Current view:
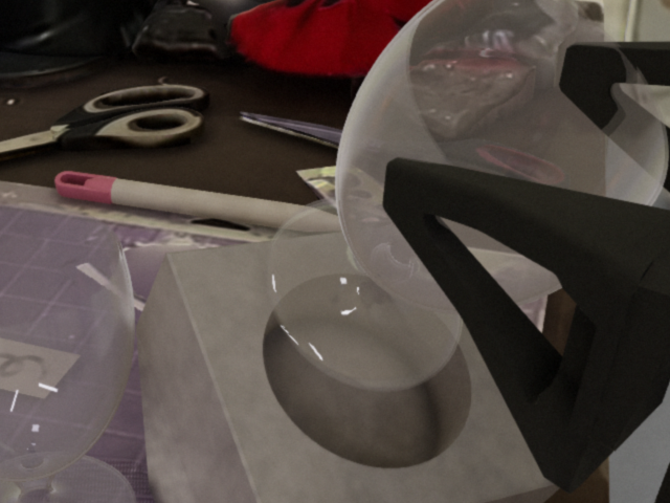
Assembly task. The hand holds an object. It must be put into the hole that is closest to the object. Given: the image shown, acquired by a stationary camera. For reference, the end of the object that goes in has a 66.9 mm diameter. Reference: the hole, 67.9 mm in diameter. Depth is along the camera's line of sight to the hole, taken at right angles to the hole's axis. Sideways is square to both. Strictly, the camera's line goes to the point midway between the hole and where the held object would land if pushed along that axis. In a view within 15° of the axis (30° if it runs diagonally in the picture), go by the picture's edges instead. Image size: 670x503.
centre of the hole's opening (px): (369, 366)
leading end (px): (365, 291)
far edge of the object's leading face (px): (414, 224)
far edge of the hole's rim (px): (414, 296)
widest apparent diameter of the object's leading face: 215 px
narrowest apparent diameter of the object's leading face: 173 px
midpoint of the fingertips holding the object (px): (482, 119)
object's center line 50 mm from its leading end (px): (438, 213)
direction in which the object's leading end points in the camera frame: [-0.38, 0.46, 0.80]
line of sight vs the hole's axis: 38°
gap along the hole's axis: 7 mm
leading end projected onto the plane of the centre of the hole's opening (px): (358, 303)
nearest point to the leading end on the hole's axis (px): (377, 355)
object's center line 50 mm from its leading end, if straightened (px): (429, 193)
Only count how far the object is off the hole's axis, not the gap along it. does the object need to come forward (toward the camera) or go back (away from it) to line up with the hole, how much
forward, 18 mm
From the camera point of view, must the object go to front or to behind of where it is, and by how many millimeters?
To front, 18 mm
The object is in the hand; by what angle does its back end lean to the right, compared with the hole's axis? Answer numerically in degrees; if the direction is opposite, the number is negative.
6
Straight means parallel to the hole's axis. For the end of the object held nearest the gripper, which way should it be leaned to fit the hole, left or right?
left
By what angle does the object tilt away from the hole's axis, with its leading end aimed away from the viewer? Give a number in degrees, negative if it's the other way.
5
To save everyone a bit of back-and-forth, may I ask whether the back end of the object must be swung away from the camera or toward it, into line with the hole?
Away
